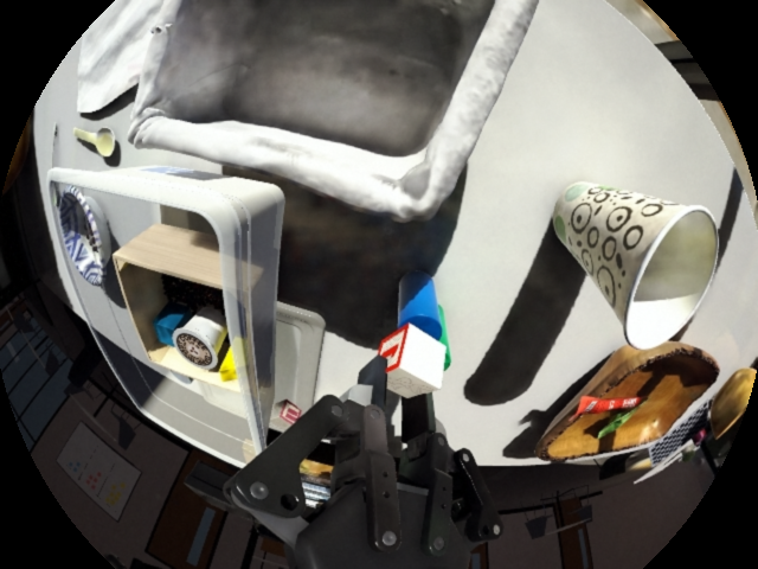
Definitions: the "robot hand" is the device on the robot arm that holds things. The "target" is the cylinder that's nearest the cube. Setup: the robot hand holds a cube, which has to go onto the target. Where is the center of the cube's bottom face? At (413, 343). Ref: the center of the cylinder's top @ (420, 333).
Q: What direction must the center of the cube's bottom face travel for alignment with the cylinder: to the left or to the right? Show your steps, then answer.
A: Leading end at (413, 343), cylinder at (420, 333)
Gap along the axis ≈ 7.5 mm
Pushed straight on, it lands at (413, 335)
Its miss has a component of 6.8 px to the left
Scale that way ≈ 1.52 px/mm
Offset = 6.8 / 1.52 = 4.5 mm
Final answer: right
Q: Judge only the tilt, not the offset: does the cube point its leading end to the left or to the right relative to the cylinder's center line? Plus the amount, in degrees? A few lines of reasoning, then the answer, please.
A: Leading end at (413, 343)
20 mm back along its center line: (407, 370)
If it were straight, that would be at (413, 366)
The difference has a component of 6.2 px to the left
At about 1.71 px/mm, that's 6.2 / 1.71 = 3.6 mm
Its back end leans asin(3.6 / 20) = 10° that way, so its leading end points to the right
Final answer: 10° right
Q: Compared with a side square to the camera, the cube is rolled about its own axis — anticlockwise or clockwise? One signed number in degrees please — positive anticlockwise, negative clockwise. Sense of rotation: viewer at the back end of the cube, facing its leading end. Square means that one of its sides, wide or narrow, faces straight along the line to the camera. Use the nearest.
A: -33
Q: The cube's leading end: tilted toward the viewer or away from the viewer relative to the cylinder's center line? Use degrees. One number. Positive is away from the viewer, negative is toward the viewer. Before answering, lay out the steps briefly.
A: If it were straight, the cube would be seen about 43° from end-on
It's seen about 56° from end-on
Its back end leans 56 - 43 = 13° away from the viewer, so its leading end points toward the viewer
Final answer: -13
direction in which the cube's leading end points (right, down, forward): [0.25, -0.67, 0.70]
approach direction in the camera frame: [0.10, -0.50, 0.86]
